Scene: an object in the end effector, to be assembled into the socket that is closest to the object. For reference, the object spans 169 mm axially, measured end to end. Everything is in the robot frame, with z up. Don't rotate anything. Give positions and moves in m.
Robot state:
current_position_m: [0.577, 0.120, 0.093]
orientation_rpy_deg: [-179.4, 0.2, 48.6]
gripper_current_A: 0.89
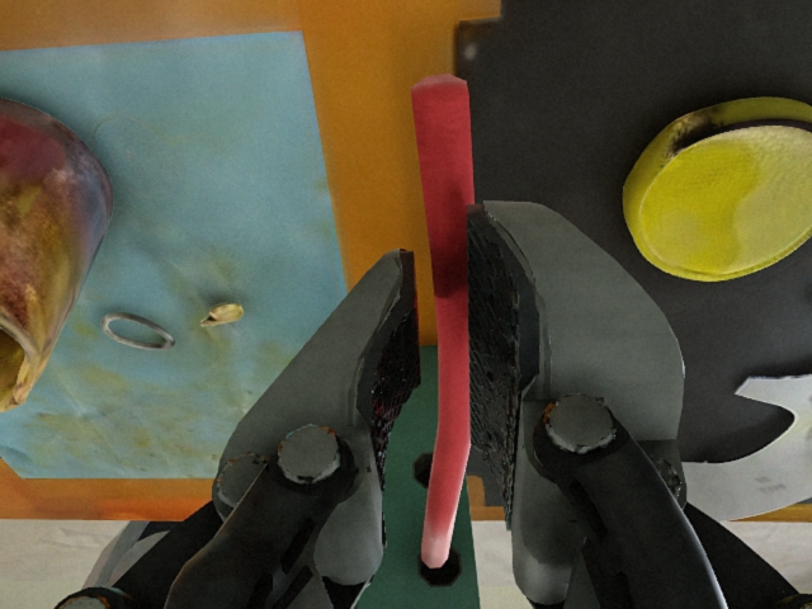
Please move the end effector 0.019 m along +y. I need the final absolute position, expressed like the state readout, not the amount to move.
[0.577, 0.139, 0.093]
